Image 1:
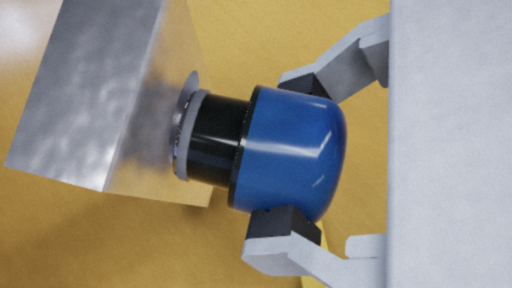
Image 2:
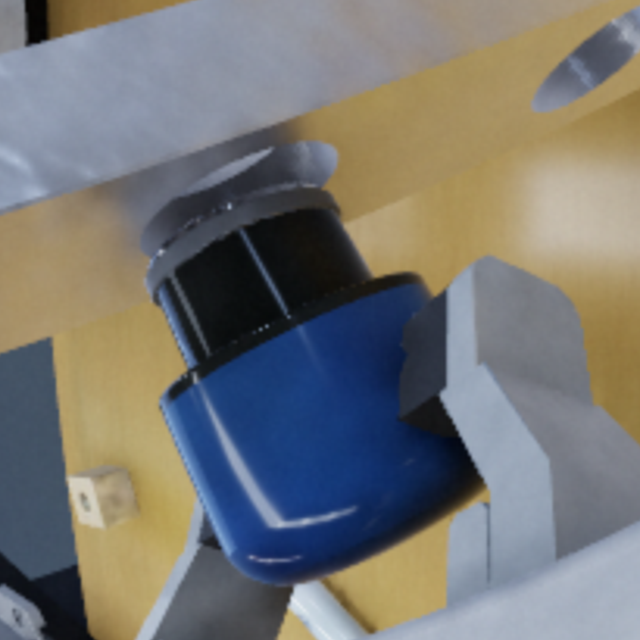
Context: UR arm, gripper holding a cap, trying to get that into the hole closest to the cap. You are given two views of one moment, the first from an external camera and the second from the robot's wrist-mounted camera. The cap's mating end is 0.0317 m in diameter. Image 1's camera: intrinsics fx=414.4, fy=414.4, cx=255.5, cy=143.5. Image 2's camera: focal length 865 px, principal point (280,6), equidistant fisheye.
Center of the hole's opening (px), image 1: (184,117)
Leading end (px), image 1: (186,133)
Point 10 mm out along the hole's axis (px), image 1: (213,124)
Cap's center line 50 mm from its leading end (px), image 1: (331,167)
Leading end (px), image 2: (236,235)
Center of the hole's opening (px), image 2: (241,205)
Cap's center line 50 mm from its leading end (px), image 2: (391,529)
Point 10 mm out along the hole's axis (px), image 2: (271,262)
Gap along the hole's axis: 2.2 mm
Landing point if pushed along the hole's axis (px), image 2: (230,222)
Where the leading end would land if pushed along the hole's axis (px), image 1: (179,131)
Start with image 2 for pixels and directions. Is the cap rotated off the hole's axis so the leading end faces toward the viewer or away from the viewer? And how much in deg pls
Away, 1°
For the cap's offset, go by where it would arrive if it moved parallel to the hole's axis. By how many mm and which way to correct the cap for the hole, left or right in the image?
2.7 mm right
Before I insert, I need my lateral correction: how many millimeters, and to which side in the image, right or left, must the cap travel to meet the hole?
2.7 mm, right
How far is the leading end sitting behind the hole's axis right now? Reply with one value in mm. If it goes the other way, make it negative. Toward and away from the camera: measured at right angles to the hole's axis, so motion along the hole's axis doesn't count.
4.8
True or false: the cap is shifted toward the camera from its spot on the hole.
False
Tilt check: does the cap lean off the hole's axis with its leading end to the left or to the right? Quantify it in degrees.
Right, 1°
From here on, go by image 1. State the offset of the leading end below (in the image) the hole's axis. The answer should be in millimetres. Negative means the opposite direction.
5.2
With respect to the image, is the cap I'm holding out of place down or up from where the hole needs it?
down
